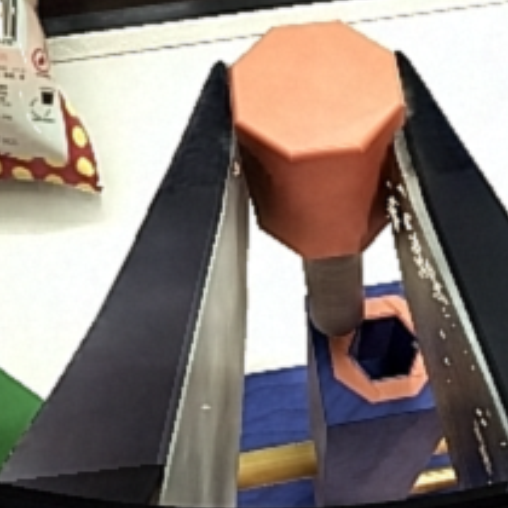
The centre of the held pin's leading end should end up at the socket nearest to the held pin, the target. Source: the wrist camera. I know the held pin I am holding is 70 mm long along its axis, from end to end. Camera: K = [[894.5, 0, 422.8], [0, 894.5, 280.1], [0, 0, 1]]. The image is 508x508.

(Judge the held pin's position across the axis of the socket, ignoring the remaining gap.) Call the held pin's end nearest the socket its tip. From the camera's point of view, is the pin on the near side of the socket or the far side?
The far side.
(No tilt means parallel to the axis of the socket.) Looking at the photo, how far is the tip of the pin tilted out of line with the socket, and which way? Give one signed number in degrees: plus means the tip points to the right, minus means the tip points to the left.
4.1°
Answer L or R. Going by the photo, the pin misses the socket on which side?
L
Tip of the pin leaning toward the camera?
Yes
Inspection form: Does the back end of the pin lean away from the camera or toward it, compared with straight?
The back end leans 3.7° away from the camera.
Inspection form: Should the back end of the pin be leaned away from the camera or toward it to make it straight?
The back end should be leaned 3.7° toward the camera.
